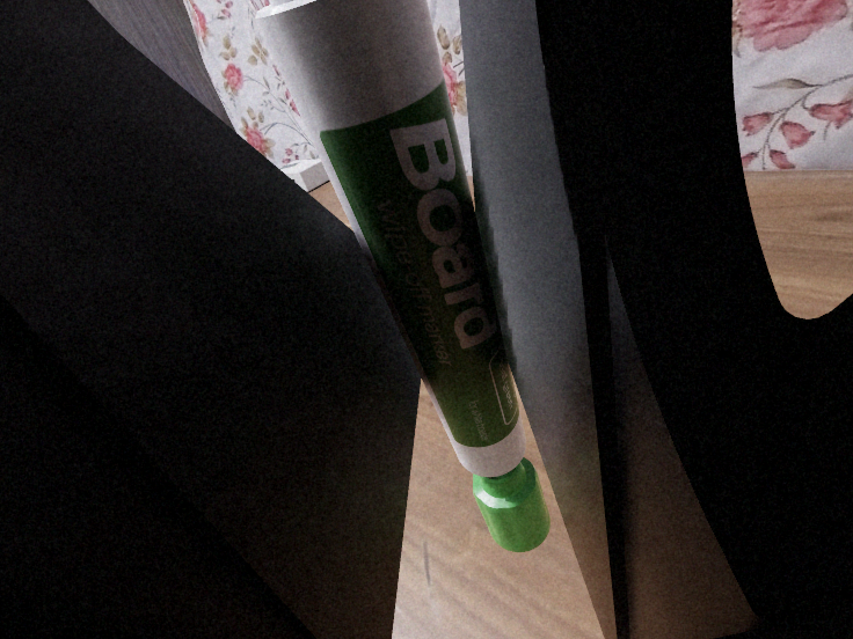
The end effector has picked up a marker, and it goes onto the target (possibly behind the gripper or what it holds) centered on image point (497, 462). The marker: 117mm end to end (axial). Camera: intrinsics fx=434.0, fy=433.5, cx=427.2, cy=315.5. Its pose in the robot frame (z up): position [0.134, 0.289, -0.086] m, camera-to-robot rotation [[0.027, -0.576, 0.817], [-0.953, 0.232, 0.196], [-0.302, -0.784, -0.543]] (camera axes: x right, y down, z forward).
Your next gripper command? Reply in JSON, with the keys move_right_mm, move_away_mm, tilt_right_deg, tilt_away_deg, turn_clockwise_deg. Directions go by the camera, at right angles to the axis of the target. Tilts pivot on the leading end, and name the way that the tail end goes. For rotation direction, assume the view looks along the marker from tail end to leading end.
{"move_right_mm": 0.1, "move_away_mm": -2.1, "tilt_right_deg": -1, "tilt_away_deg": 8, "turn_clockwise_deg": 0}
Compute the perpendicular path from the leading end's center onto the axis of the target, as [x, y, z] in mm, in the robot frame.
[-2.0, -0.5, 0.0]
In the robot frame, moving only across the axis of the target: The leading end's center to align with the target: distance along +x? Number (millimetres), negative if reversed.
-2
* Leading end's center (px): [490, 444]
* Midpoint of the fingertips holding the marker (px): [448, 294]
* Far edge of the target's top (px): [491, 445]
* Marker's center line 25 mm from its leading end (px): [469, 381]
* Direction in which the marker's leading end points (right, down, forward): [0.27, 0.71, 0.65]
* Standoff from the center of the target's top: 5 mm
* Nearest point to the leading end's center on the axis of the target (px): [493, 450]
